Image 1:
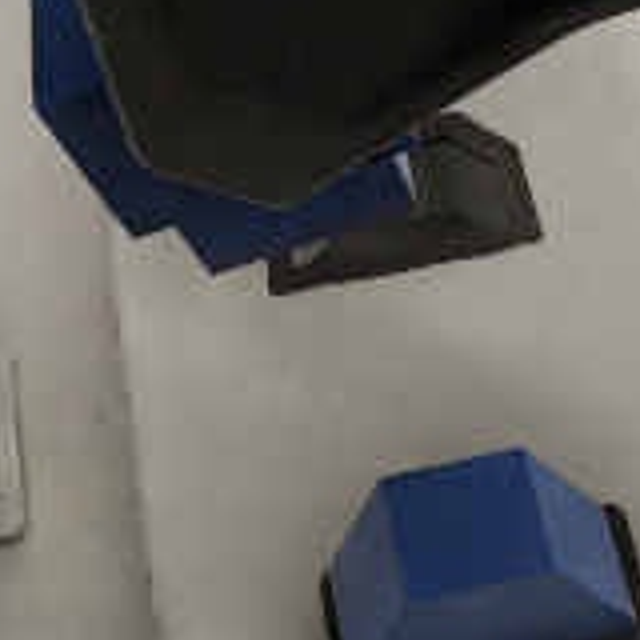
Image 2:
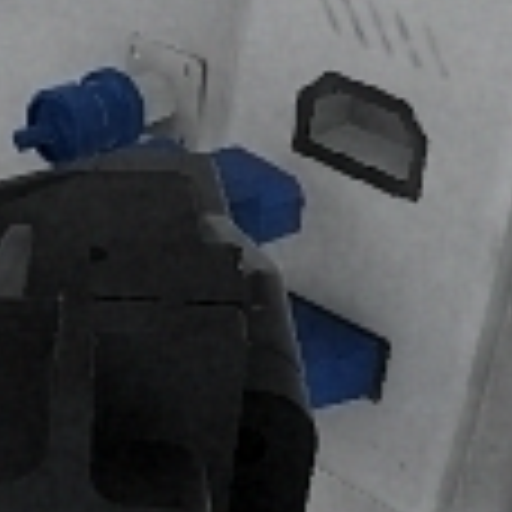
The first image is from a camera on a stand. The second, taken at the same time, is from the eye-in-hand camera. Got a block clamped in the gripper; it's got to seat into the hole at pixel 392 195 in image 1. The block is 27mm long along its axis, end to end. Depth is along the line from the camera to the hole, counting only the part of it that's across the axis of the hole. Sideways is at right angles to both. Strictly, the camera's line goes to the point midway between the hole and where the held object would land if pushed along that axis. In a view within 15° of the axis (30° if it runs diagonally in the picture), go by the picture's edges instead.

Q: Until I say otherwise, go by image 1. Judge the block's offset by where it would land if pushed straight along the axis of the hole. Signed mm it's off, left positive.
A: 6.9 mm

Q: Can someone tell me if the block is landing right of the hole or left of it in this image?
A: It's landing left of it.

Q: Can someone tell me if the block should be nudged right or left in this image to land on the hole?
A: It should be nudged right.

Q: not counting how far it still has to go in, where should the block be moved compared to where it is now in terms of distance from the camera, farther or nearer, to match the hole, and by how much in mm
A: farther, 7.3 mm

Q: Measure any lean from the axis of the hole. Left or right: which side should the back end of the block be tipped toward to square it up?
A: Right

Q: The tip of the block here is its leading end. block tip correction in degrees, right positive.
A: -10

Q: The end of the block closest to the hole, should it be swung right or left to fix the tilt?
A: It should be swung left.
